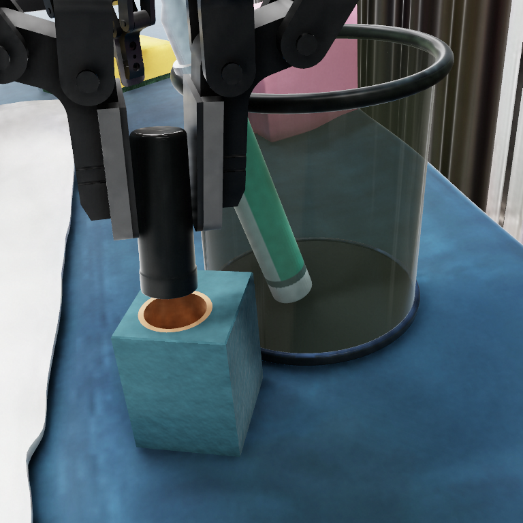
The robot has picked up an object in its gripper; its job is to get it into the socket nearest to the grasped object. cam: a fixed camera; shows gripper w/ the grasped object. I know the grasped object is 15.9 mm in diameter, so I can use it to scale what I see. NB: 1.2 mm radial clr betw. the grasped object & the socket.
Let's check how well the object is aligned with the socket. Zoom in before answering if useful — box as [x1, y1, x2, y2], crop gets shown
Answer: [10, 130, 280, 400]
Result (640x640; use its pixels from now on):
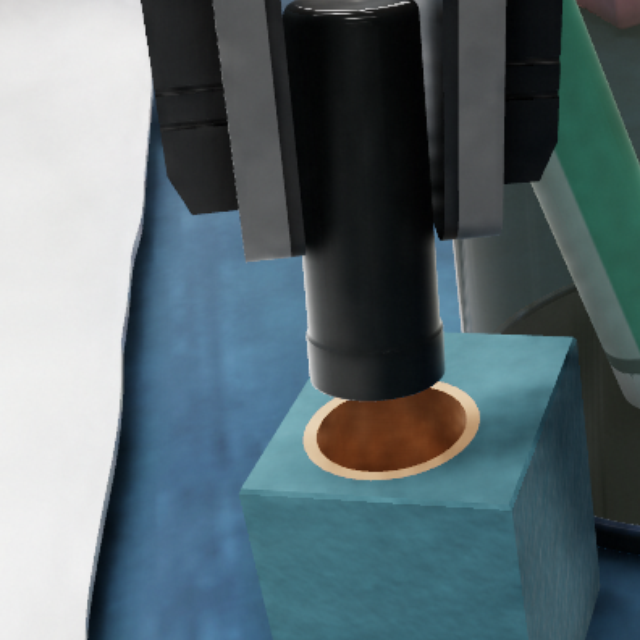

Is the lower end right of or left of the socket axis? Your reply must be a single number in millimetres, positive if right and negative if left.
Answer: -0.5

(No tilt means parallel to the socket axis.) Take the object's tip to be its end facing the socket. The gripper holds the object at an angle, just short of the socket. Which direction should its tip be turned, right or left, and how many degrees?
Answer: Right, 5 degrees

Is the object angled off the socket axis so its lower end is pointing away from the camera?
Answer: No

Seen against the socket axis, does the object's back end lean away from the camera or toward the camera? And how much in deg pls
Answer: Away, 9°
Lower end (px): [378, 374]
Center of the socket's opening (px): [391, 426]
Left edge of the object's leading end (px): [310, 381]
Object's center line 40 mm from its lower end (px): [353, 40]
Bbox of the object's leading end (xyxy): [310, 349, 445, 402]
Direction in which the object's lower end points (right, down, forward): [0.02, 0.93, 0.36]
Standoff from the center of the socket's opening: 7.6 mm
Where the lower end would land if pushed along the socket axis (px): [387, 427]
